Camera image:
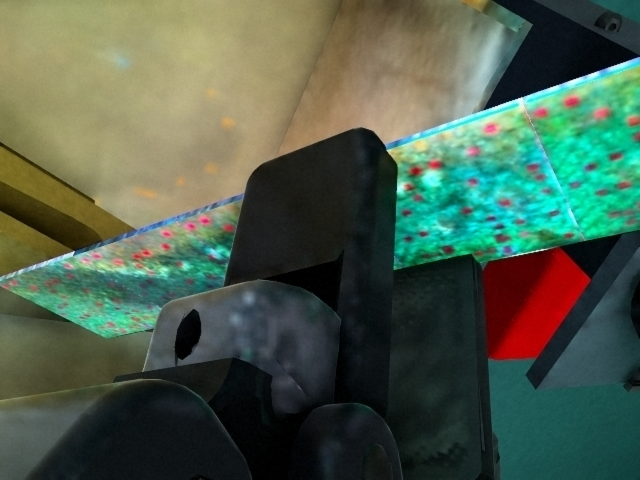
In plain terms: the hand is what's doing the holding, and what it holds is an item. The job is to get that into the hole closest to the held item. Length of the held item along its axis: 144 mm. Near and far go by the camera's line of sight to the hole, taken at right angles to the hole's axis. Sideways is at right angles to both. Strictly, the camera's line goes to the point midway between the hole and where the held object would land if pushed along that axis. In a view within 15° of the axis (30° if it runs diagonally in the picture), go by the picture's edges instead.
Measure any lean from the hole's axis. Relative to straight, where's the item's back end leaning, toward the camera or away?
It's leaning away from the camera.
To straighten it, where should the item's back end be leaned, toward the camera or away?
It should be leaned toward the camera.
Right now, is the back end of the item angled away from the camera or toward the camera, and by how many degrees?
Away from the camera, 4 degrees
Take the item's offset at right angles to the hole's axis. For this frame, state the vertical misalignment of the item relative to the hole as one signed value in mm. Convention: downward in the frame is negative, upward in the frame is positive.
-23.9 mm
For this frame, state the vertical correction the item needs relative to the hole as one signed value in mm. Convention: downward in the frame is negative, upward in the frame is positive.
+23.9 mm
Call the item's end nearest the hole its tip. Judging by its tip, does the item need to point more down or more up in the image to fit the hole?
down
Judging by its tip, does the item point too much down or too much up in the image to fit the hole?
up
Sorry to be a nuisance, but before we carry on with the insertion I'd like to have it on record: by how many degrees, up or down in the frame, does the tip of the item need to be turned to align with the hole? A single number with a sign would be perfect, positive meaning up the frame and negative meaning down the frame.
-3°
